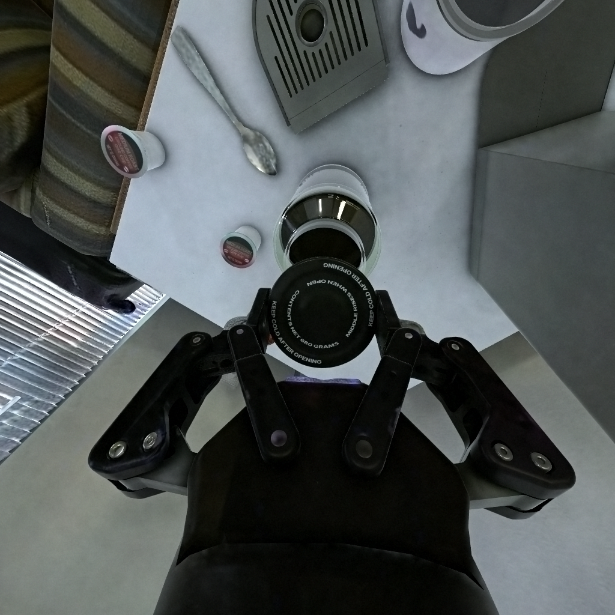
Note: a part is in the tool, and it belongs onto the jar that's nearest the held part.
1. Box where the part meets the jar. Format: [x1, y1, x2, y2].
[230, 200, 430, 400]
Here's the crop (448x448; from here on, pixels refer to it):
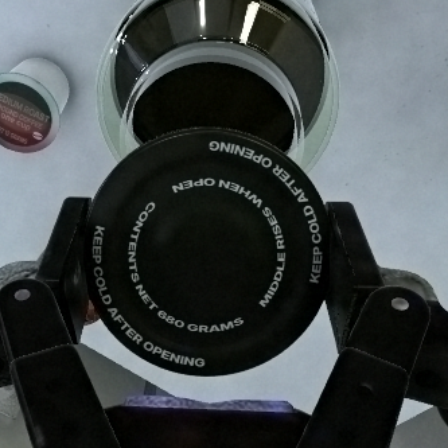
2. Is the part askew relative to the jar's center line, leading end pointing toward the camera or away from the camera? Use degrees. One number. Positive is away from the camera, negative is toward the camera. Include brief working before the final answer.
Leading end at (205, 250)
10 mm back along its center line: (206, 257)
If it were straight, that would be at (203, 273)
The difference has a component of 13.8 px toward the camera
At about 3.0 px/mm, that's 13.8 / 3.0 = 4.6 mm
Its tail end leans asin(4.6 / 10) = 27° that way, so its leading end points away from the camera
Answer: 27
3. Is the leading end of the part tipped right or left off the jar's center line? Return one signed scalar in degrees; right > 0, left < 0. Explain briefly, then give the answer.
Leading end at (205, 250)
10 mm back along its center line: (206, 257)
If it were straight, that would be at (203, 273)
The difference has a component of 1.1 px right
At about 3.84 px/mm, that's 1.1 / 3.84 = 0.3 mm
Its tail end leans asin(0.3 / 10) = 2° that way, so its leading end points left
Answer: -2
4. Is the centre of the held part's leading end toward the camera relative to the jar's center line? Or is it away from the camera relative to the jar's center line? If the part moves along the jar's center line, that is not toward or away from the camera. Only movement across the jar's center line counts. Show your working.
Leading end at (205, 250), jar at (210, 147)
Gap along the axis ≈ 42.2 mm
Pushed straight on, it lands at (212, 175)
Its miss has a component of 28.1 px away from the camera
Scale that way ≈ 2.69 px/mm
Offset = 28.1 / 2.69 = 10.4 mm
Answer: Away
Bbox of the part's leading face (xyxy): [85, 126, 328, 366]
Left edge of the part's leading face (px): (84, 238)
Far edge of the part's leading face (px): (195, 366)
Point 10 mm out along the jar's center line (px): (208, 161)
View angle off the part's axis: 10°
